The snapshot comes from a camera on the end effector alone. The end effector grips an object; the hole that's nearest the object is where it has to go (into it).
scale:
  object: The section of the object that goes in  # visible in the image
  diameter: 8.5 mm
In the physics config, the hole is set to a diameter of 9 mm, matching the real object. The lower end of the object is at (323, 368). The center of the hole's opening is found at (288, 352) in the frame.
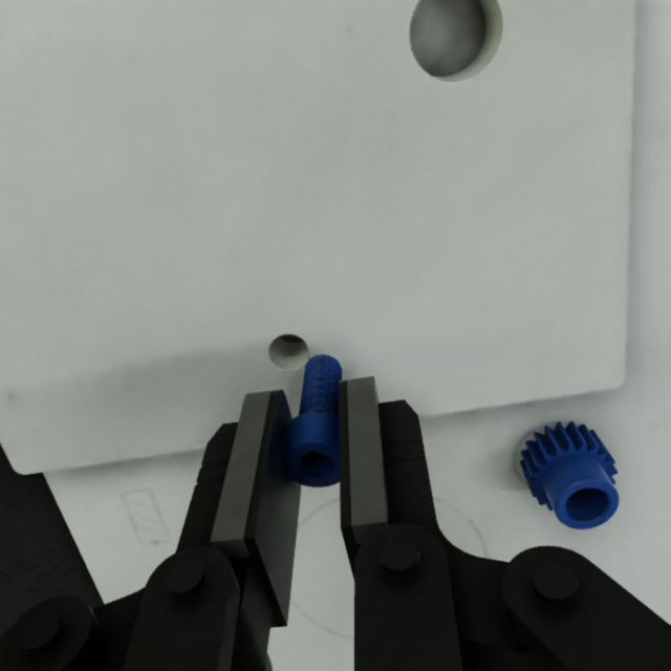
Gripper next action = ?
Tilt the object's tail end 12.0° closer to the camera, pivoting on its leading end. Move the object 8.1 mm left and 0.6 mm closer to the camera. Then push it straight in.
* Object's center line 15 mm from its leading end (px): (320, 417)
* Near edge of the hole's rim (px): (290, 334)
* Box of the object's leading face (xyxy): [305, 354, 342, 382]
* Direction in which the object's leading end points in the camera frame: [0.03, -0.61, 0.79]
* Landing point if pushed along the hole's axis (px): (324, 358)
